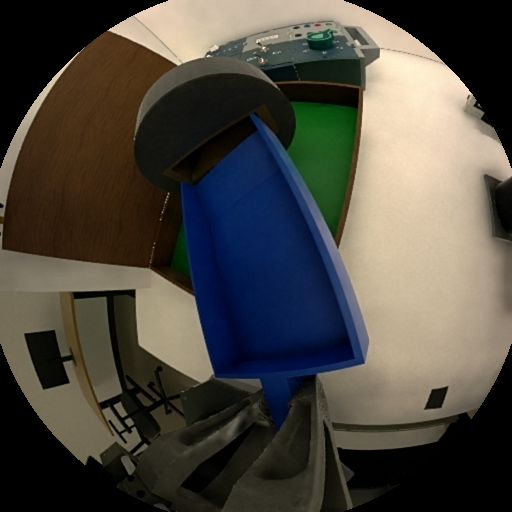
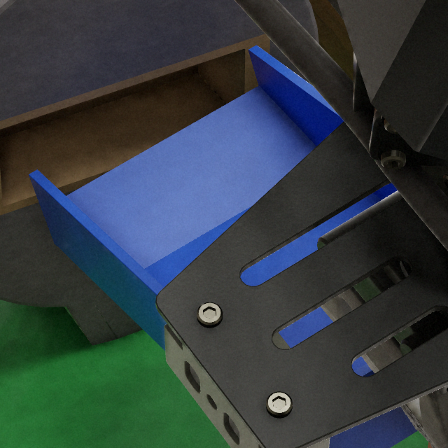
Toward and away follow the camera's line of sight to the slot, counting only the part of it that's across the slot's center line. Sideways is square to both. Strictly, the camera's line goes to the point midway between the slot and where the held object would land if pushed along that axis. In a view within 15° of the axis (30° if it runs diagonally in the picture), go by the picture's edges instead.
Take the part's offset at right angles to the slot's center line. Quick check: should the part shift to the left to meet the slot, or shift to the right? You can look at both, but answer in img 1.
It should shift to the left.
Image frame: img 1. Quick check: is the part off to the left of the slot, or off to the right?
It's off to the right.
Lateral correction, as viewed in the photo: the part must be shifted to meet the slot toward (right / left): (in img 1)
Left
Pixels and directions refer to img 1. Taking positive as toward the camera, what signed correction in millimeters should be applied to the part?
-3 mm
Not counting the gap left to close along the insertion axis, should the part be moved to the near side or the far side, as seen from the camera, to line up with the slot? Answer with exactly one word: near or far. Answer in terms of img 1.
far
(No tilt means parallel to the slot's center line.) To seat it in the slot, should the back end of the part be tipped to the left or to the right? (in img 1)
right
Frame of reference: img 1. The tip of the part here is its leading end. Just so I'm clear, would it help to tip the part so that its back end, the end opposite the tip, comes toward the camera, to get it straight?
No
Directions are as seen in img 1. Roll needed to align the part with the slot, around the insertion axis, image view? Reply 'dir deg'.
cw 11
